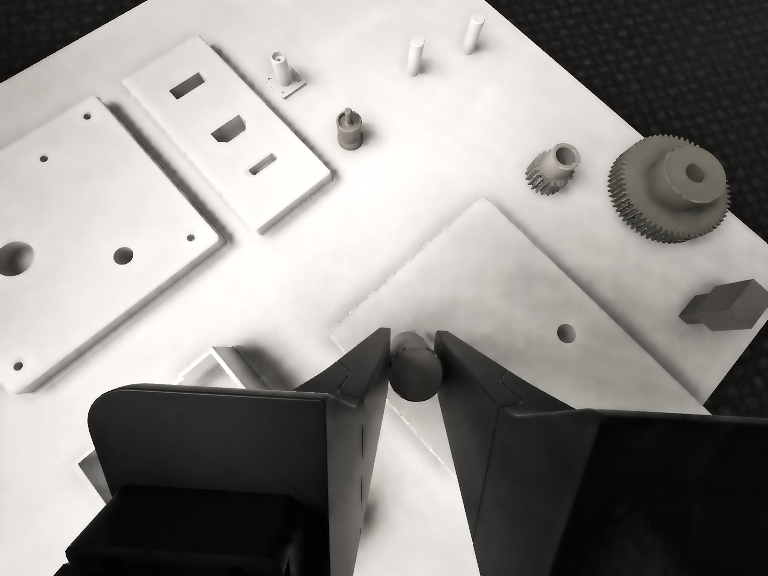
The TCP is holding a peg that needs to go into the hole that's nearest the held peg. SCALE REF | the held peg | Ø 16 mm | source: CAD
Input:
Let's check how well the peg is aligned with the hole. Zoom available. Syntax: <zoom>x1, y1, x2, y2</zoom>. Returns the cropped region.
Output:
<zoom>360, 300, 460, 400</zoom>
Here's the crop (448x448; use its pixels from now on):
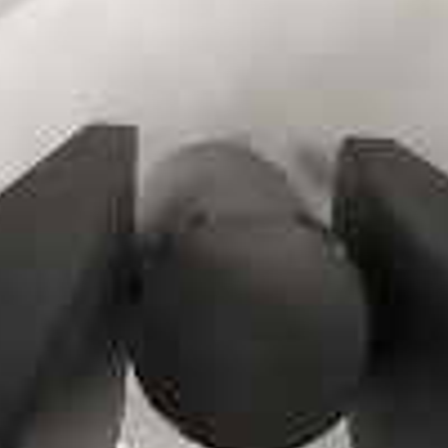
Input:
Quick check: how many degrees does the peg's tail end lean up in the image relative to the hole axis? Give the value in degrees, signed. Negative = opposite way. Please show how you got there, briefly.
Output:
Leading end at [213, 221]
30 mm back along its center line: [232, 276]
If it were straight, that would be at [262, 218]
The difference has a component of 58.4 px down in the image
At about 13.12 px/mm, that's 58.4 / 13.12 = 4.5 mm
Its tail end leans asin(4.5 / 30) = 9° that way, so its leading end points up in the image
So: -9
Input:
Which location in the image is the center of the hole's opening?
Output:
[243, 219]
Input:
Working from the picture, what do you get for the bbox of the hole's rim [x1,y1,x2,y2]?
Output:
[161, 137, 324, 304]
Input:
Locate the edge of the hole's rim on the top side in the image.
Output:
[241, 136]
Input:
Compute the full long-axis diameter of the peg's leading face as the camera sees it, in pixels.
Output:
163 px
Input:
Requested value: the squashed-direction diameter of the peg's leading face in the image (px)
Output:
160 px
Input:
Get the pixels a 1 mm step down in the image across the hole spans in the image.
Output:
10.0
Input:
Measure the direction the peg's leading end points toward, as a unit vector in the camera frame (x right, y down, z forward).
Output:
[0.03, 0.06, 1.00]
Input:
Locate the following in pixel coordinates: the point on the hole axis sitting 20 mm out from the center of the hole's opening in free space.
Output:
[276, 217]
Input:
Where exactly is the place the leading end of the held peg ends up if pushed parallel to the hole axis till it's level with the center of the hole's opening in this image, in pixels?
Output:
[210, 222]
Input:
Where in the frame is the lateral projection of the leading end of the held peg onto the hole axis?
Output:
[247, 219]
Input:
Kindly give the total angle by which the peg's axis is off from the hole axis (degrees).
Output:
10 deg
